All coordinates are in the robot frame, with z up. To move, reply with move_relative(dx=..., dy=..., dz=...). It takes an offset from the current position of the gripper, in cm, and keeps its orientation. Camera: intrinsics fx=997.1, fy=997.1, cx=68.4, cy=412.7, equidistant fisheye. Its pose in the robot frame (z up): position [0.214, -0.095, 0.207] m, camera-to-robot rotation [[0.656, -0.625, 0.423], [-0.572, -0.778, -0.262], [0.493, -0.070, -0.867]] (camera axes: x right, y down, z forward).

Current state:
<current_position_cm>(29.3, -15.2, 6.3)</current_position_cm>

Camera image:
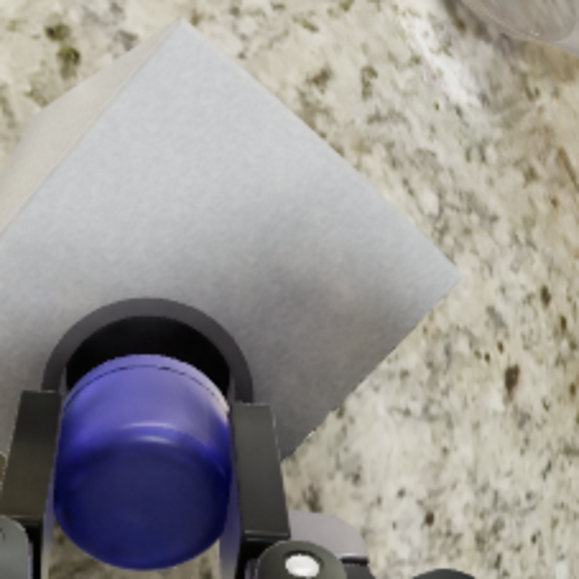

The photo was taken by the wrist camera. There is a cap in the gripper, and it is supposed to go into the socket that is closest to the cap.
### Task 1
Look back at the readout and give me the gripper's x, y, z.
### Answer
(29.3, -15.2, 6.3)
